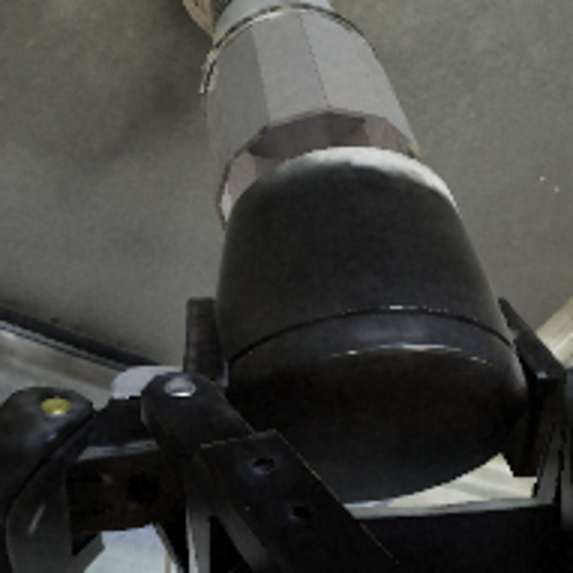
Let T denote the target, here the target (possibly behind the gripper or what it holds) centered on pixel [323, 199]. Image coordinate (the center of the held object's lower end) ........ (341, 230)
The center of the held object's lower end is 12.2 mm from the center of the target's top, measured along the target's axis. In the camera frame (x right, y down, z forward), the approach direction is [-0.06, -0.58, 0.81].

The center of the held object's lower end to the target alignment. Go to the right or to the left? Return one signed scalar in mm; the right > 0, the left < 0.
-2.0
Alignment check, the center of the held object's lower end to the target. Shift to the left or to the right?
Left
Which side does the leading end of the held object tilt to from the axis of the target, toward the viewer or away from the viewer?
Toward
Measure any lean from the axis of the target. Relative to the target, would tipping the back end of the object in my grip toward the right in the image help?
Yes
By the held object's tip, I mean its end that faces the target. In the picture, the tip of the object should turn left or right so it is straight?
left
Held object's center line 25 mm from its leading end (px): (352, 324)
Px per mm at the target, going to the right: 4.4
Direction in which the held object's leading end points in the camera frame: [0.01, -0.69, 0.72]
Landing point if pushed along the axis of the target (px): (331, 196)
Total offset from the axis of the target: 2.0 mm
